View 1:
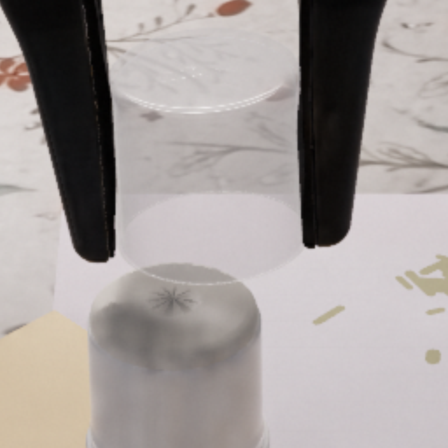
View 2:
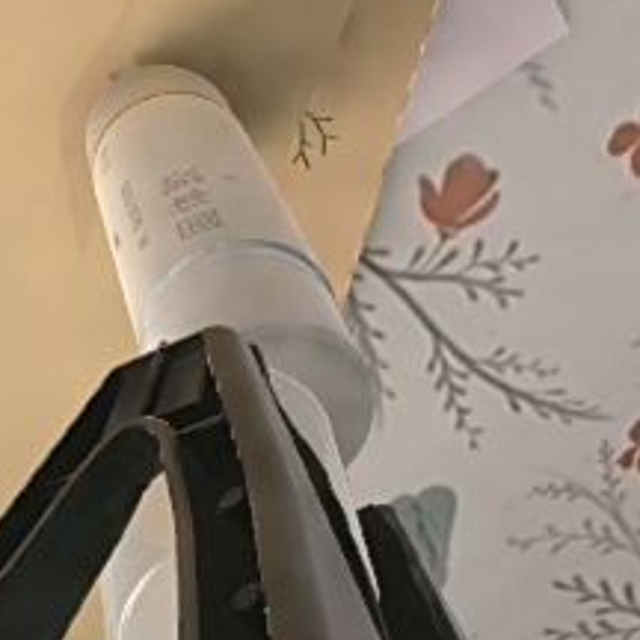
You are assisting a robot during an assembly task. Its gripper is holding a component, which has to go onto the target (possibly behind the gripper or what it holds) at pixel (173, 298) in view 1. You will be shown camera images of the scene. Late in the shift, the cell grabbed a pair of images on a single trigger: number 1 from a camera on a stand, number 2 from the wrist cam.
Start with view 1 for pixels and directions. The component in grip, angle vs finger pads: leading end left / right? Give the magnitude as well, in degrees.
0°
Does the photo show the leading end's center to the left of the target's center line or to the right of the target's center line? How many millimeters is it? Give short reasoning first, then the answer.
Leading end at (213, 236), target at (173, 298)
Gap along the axis ≈ 5.0 mm
Pushed straight on, it lands at (213, 267)
Its miss has a component of 41.4 px right
Scale that way ≈ 7.46 px/mm
Offset = 41.4 / 7.46 = 5.5 mm
Answer: 5.5 mm right
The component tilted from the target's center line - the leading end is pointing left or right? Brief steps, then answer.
Leading end at (213, 236)
20 mm back along its center line: (205, 104)
If it were straight, that would be at (210, 111)
The difference has a component of 5.3 px left
At about 7.66 px/mm, that's 5.3 / 7.66 = 0.7 mm
Its back end leans asin(0.7 / 20) = 2° that way, so its leading end points right
Answer: right
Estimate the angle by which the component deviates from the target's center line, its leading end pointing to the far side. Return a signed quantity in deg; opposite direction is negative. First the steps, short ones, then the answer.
Leading end at (213, 236)
20 mm back along its center line: (205, 104)
If it were straight, that would be at (210, 111)
The difference has a component of 7.6 px to the far side
At about 4.12 px/mm, that's 7.6 / 4.12 = 1.8 mm
Its back end leans asin(1.8 / 20) = 5° that way, so its leading end points to the near side
Answer: -5
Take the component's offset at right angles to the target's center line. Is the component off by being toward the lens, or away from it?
Away from the lens, 6.8 mm.
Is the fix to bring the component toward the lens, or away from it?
Toward the lens, 6.8 mm.
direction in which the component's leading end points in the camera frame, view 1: [0.11, 0.84, 0.52]
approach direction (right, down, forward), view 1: [0.08, 0.79, 0.60]
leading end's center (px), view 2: (212, 460)
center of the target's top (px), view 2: (282, 431)
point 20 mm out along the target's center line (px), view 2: (327, 539)
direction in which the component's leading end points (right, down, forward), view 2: [-0.21, -0.57, 0.80]
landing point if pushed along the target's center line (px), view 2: (204, 434)
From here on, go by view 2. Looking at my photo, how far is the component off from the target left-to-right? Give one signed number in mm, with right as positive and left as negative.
-8.2 mm
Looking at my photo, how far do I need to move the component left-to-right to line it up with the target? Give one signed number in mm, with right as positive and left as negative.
+8.2 mm
